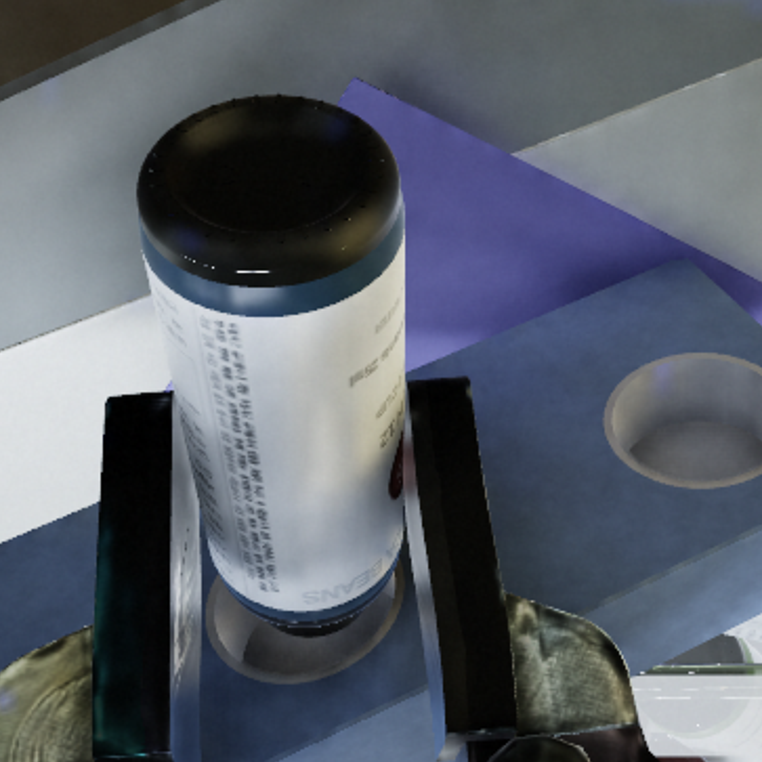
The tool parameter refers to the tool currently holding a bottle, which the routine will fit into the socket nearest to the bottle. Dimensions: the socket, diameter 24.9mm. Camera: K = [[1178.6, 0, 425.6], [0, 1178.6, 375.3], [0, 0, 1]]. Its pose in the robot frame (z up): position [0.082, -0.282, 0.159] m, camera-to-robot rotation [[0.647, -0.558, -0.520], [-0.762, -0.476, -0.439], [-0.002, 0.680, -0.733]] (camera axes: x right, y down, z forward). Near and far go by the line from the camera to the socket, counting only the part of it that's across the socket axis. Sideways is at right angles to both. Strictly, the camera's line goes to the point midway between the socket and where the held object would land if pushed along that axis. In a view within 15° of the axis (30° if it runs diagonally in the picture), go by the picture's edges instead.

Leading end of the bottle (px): [312, 583]
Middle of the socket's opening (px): [304, 594]
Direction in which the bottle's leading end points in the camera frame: [-0.02, 0.65, 0.76]
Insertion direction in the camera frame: [0.17, 0.72, 0.67]
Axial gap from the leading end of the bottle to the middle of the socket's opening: 3 mm
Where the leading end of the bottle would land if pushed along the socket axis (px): [317, 596]

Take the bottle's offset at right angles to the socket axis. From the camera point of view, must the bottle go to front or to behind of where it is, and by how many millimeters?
To behind, 1 mm

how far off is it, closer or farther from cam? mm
closer, 1 mm

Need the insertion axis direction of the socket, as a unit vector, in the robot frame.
[-0.64, -0.76, 0.00]

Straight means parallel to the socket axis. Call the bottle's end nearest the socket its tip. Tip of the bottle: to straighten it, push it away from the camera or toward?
Toward

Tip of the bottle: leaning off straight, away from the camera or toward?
Away

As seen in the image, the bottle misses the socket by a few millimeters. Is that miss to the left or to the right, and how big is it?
To the right, 2 mm

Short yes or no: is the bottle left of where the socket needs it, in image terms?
No

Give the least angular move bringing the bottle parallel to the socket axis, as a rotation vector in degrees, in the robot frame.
[-5, 4, 11]

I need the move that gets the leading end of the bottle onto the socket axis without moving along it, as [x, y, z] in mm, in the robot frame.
[-1.4, 1.2, -0.5]
